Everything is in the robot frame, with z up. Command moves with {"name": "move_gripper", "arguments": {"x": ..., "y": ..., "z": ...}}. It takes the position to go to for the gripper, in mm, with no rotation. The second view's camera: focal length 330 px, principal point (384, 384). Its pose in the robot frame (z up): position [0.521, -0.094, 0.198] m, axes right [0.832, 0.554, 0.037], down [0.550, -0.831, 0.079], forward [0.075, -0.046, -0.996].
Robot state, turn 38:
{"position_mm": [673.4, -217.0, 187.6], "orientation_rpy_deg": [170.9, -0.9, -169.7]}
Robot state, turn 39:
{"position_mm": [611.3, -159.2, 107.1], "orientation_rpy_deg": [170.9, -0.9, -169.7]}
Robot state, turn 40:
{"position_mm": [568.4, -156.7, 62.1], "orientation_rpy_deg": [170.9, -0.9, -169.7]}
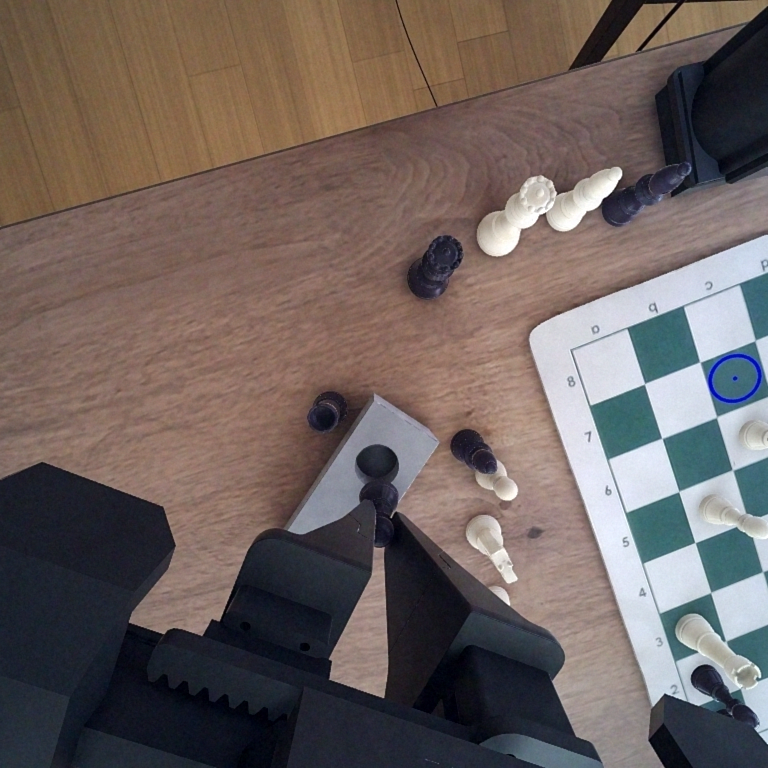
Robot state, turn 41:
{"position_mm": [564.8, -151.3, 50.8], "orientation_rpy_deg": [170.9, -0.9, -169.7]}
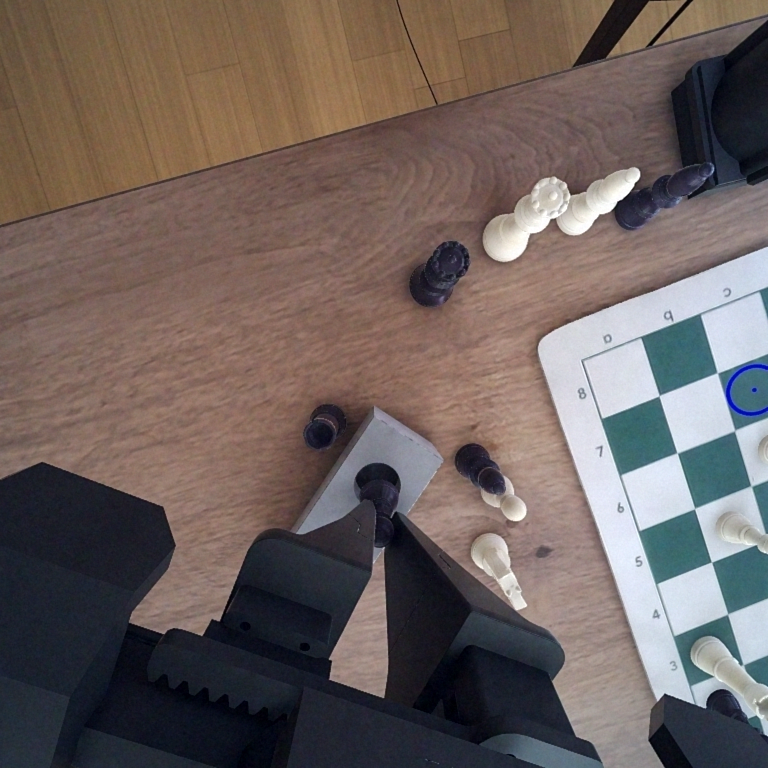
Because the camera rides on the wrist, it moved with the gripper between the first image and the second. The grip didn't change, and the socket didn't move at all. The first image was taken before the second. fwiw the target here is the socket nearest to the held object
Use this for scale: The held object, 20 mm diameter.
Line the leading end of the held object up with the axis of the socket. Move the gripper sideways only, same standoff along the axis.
{"name": "move_gripper", "arguments": {"x": 561.6, "y": -147.9, "z": 50.8}}
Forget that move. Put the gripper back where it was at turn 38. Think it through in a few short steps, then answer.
Now at [564.8, -151.3, 50.8]
Move by [108.6, -65.7, 136.8]
x: 564.8 + 108.6 = 673.4
y: -151.3 - 65.7 = -217.0
z: 50.8 + 136.8 = 187.6
Answer: {"name": "move_gripper", "arguments": {"x": 673.4, "y": -217.0, "z": 187.6}}
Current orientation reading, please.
[170.9, -0.9, -169.7]
